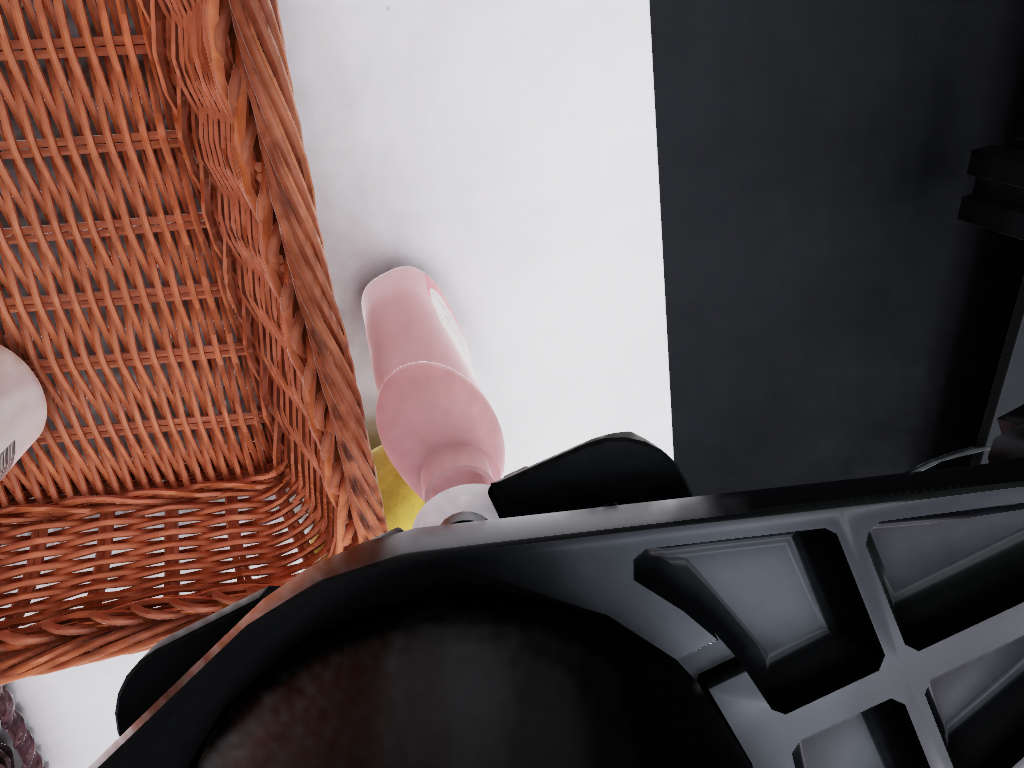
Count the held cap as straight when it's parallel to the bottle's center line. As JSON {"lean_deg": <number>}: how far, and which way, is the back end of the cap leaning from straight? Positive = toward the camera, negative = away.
{"lean_deg": 4}
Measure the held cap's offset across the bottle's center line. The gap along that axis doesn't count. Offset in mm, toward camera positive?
0.6 mm
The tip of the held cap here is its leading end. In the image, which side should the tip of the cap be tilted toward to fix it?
Left
